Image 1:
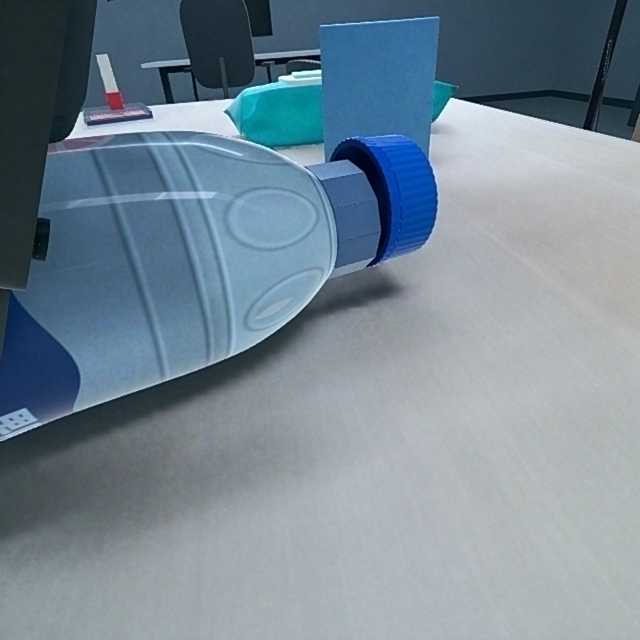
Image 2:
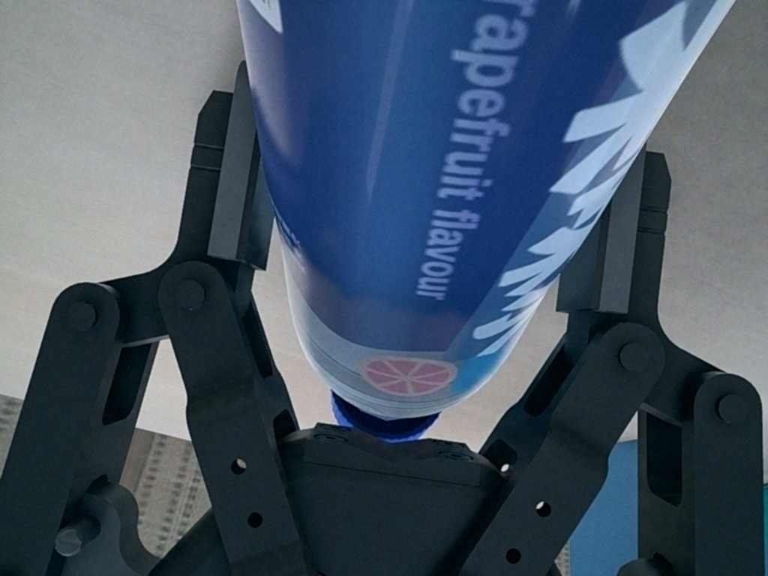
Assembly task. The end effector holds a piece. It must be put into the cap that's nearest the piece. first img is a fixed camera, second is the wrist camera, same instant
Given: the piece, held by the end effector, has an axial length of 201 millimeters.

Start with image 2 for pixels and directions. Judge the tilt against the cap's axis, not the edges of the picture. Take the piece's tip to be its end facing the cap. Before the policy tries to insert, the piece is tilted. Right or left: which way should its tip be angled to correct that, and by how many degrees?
Left, 3 degrees
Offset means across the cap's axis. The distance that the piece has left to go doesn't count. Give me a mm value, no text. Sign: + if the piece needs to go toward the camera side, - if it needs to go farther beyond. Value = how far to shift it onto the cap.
2.9
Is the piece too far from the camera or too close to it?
Too far from the camera, by 2.9 mm.
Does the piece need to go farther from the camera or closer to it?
Closer to the camera, by 2.9 mm.
